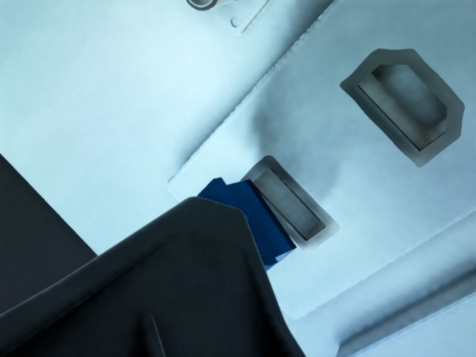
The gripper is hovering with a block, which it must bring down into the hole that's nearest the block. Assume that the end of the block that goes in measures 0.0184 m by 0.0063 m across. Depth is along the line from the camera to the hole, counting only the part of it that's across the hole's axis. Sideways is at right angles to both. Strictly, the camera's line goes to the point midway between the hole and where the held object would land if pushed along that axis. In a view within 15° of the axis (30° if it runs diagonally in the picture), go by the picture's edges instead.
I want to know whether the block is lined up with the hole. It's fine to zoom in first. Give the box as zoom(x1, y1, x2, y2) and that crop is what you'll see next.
zoom(210, 110, 390, 290)
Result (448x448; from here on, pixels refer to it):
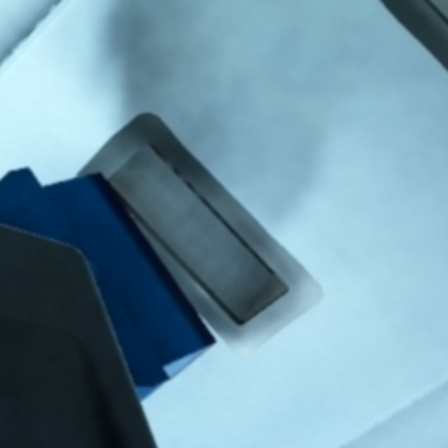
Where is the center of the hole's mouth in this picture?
(195, 235)
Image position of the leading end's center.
(136, 274)
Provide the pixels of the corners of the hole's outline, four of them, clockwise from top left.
(101, 183), (149, 139), (291, 289), (239, 328)
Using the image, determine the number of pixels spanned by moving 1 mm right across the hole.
10.5
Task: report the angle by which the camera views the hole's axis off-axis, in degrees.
34.5
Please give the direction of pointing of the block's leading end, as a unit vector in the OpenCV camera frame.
[0.63, -0.15, 0.76]
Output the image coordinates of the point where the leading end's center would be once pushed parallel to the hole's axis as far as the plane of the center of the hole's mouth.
(181, 218)
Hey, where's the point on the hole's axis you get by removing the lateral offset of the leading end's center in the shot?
(150, 292)
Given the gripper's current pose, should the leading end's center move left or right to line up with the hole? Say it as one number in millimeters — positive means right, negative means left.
+2.0
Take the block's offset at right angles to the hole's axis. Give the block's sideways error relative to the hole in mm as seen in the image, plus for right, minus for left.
-2.0 mm
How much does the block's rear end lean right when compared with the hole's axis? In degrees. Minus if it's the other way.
-18.8
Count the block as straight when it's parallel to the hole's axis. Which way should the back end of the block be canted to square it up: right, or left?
It should be canted right.
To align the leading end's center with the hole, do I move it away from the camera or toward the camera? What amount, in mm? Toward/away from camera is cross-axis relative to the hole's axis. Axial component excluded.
0.5 mm away
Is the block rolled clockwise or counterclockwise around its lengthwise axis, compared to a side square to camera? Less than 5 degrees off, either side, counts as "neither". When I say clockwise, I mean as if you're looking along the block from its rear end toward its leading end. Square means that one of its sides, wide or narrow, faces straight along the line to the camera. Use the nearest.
counterclockwise
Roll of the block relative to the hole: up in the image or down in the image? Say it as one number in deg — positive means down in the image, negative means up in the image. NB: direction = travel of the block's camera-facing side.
-2.6
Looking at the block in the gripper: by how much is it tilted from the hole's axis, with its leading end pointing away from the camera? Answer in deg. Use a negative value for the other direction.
+2.9
